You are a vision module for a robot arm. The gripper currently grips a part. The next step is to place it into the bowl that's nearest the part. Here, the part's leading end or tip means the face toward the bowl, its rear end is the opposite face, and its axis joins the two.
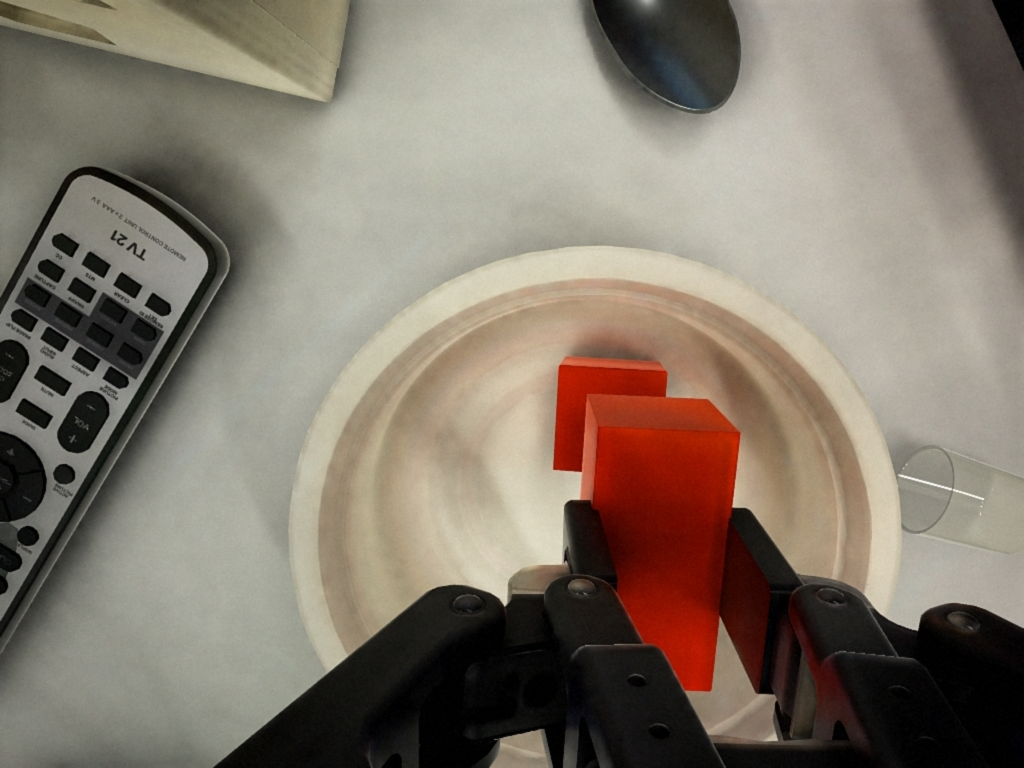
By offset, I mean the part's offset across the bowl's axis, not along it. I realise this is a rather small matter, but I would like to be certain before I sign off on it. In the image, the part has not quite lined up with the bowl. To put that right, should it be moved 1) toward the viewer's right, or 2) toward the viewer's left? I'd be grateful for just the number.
2
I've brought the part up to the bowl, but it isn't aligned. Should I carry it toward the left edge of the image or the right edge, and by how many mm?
The left edge, 14.0 mm
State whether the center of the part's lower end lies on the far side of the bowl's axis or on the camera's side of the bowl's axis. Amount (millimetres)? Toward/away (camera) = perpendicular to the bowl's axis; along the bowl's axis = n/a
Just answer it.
8.9 mm to the camera's side
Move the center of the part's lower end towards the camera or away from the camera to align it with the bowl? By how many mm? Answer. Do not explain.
8.9 mm away
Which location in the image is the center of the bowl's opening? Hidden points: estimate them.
(590, 556)
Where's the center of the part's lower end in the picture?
(637, 513)
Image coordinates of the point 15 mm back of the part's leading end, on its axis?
(647, 538)
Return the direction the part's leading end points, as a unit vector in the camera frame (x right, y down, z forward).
[0.01, -0.22, 0.98]
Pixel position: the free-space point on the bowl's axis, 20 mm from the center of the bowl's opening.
(596, 593)
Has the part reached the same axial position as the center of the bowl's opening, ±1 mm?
Yes
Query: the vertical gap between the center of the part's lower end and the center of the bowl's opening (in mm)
1.0
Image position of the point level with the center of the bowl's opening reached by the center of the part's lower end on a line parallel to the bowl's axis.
(637, 511)
